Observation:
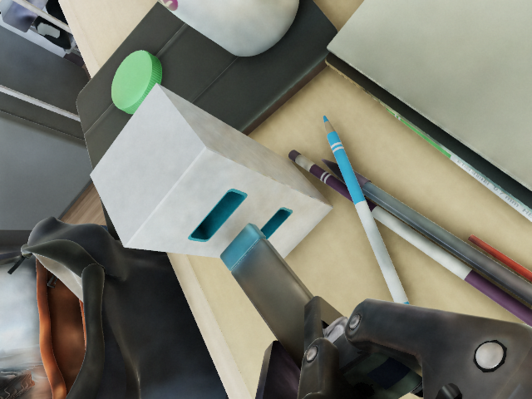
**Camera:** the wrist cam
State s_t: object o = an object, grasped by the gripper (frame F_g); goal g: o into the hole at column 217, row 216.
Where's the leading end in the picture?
(236, 239)
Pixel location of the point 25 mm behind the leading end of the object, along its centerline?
(265, 278)
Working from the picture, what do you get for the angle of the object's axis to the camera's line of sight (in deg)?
61.6
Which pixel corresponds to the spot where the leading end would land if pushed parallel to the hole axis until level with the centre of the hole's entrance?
(230, 230)
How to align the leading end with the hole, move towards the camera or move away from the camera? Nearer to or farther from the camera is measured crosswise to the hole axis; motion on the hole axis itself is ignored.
towards
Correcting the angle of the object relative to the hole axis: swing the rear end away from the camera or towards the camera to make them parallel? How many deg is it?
0.5° towards
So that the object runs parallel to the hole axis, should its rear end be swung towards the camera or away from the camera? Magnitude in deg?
0.5° towards
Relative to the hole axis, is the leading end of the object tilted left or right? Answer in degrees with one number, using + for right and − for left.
-1.9
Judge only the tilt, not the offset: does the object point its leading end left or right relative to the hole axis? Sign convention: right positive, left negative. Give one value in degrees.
-1.9
